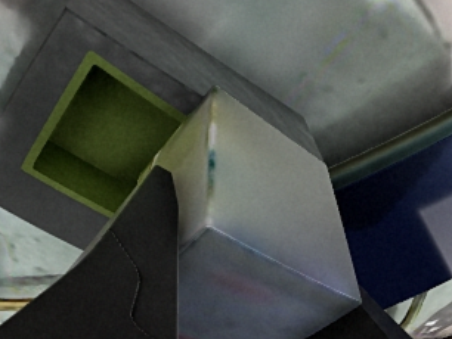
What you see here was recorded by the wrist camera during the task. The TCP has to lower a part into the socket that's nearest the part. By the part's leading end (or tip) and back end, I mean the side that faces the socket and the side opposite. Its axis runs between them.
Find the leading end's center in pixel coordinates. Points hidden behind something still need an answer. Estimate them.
(233, 169)
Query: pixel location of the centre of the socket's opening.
(126, 159)
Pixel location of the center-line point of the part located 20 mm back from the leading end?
(233, 228)
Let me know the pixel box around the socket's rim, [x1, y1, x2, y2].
[25, 64, 234, 232]
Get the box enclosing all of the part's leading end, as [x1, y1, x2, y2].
[133, 83, 334, 235]
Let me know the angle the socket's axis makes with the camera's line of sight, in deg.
39
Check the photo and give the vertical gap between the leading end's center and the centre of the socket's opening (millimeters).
7.4
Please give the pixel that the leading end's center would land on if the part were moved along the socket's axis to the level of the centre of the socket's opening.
(230, 152)
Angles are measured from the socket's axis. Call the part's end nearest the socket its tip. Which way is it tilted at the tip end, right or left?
right
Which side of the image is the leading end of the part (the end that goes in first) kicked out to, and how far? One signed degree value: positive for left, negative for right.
-6°
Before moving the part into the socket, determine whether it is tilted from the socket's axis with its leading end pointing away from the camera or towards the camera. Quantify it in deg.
1 deg towards
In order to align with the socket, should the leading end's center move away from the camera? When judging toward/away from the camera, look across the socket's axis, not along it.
Yes
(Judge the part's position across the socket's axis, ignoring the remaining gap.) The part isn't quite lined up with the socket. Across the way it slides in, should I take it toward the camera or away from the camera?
away
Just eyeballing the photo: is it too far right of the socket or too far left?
It's too far right.
